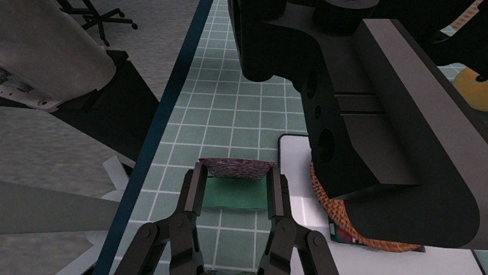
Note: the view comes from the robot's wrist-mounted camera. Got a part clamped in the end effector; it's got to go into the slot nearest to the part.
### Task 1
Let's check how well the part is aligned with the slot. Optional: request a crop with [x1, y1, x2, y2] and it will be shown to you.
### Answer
[200, 110, 300, 210]
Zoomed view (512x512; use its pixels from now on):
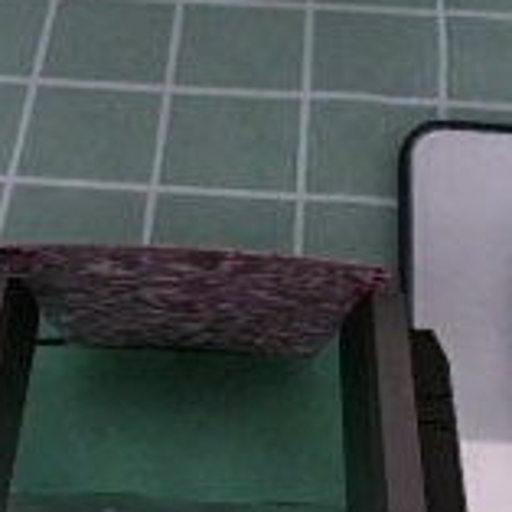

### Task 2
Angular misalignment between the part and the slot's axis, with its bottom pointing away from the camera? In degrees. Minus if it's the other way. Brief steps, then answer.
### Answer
If it were straight, the part would be seen about 15° from end-on
It's seen about 9° from end-on
Its top leans 15 - 9 = 6° nearer to the camera, so its bottom points further from the camera
=> 6

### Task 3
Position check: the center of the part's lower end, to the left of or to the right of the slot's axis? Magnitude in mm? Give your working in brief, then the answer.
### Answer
Bottom at (190, 350), slot at (142, 343)
Gap along the axis ≈ 4.8 mm
Pushed straight in, it lands at (191, 355)
Its miss has a component of 44.0 px to the right
Scale that way ≈ 4.24 px/mm
Offset = 44.0 / 4.24 = 10.4 mm
=> 10.4 mm right

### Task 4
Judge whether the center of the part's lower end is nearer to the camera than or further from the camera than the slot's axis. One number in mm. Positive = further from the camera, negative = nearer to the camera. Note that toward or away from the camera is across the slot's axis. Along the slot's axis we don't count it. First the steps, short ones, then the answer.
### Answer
Bottom at (190, 350), slot at (142, 343)
Gap along the axis ≈ 4.8 mm
Pushed straight in, it lands at (191, 355)
Its miss has a component of 26.2 px nearer to the camera
Scale that way ≈ 4.16 px/mm
Offset = 26.2 / 4.16 = 6.3 mm
=> -6.3

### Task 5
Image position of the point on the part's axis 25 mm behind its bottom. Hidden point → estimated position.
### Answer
(190, 331)

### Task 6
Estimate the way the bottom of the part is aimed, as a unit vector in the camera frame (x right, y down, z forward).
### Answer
[-0.04, 0.39, 0.92]
